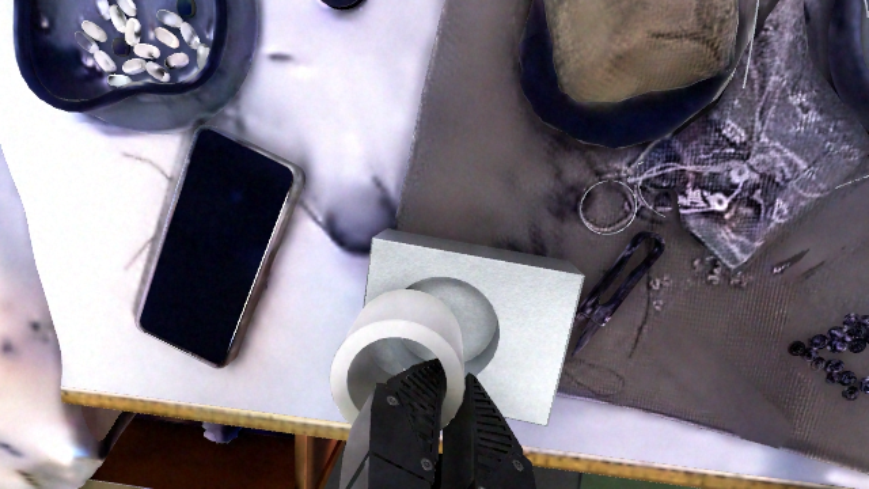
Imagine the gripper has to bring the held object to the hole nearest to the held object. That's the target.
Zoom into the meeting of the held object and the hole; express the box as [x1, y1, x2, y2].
[270, 180, 550, 460]
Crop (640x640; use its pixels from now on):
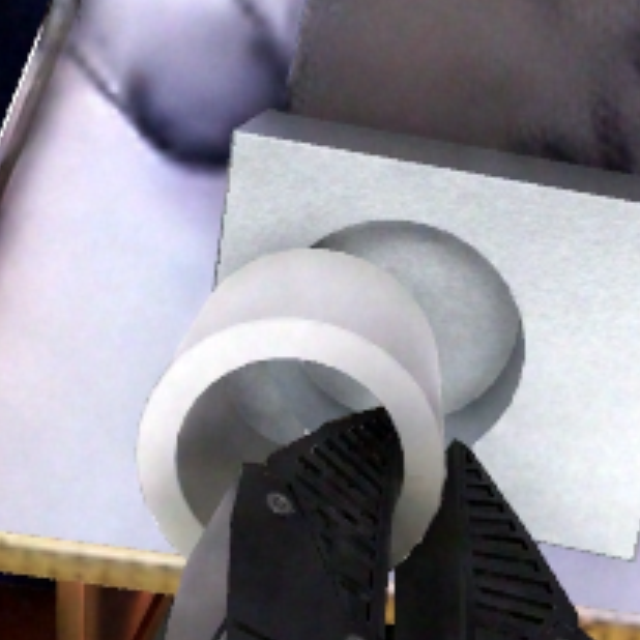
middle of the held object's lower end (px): (313, 367)
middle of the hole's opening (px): (393, 345)
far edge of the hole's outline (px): (357, 459)
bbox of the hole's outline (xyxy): [264, 219, 524, 465]
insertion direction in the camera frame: [0.10, -0.18, 0.98]
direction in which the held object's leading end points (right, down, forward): [0.04, -0.20, 0.98]
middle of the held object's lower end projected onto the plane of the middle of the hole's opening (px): (317, 355)
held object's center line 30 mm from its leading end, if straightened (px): (290, 424)
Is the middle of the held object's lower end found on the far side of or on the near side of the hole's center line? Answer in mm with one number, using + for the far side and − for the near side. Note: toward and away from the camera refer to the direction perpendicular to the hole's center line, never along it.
9.0
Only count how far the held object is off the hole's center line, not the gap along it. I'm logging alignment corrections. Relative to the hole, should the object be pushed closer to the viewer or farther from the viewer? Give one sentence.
It should be pushed closer to the viewer.
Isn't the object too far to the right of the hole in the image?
No
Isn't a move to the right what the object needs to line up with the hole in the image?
Yes
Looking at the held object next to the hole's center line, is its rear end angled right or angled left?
right
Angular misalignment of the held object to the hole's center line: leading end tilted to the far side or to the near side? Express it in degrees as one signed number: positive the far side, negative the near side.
0
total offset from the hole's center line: 20.2 mm
